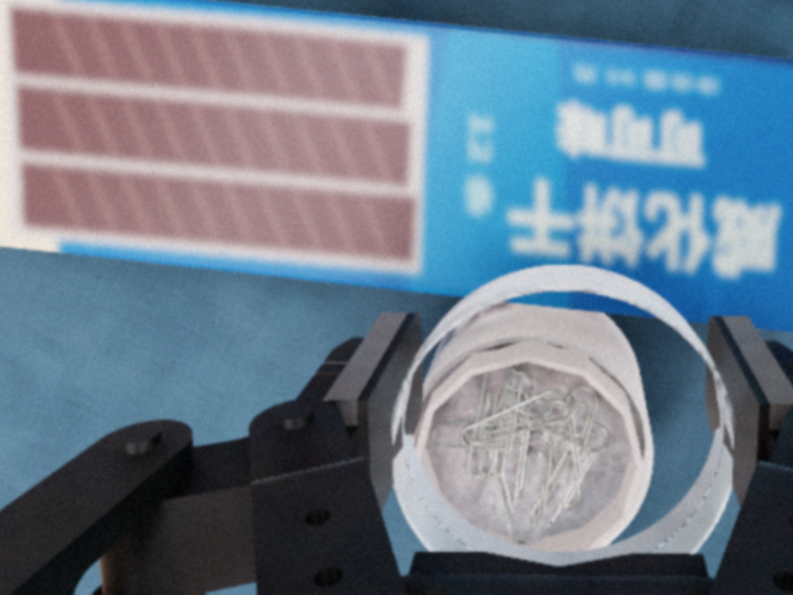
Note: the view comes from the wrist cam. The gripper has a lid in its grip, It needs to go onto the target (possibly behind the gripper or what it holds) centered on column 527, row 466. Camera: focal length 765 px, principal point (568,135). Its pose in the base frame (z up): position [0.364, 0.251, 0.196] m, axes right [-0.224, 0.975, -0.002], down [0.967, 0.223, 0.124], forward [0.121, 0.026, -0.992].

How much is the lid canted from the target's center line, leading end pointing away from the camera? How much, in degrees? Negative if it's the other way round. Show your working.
If it were straight, the lid would be seen about 27° from end-on
It's seen about 29° from end-on
Its rear end leans 29 - 27 = 2° away from the camera, so its leading end points toward the camera
Answer: -2

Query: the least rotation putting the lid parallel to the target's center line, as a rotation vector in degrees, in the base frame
[1, -2, 0]

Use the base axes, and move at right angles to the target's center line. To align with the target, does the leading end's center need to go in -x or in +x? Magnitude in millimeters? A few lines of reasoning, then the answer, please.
Move right ≈ -6.5 mm, along [-0.16, 0.99, 0.00]
Move away from the camera ≈ 25.0 mm, along [0.99, 0.16, 0.00]
x: -6.5 × -0.16 + 25.0 × 0.99 = 25.8 mm
Answer: 25.8 mm +x

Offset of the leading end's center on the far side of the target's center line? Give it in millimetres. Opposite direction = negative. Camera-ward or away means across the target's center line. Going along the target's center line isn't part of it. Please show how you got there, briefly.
Leading end at (563,412), target at (527,466)
Gap along the axis ≈ 23.7 mm
Pushed straight on, it lands at (564,359)
Its miss has a component of 109.1 px toward the camera
Scale that way ≈ 4.36 px/mm
Offset = 109.1 / 4.36 = 25.0 mm
Answer: -25.0

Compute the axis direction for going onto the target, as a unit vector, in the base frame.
[0.00, 0.00, -1.00]
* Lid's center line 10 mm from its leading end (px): (563,442)
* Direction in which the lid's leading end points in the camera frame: [0.00, -0.16, 0.99]
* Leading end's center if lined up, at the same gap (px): (520,536)
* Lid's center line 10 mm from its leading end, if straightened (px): (562,440)
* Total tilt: 2°
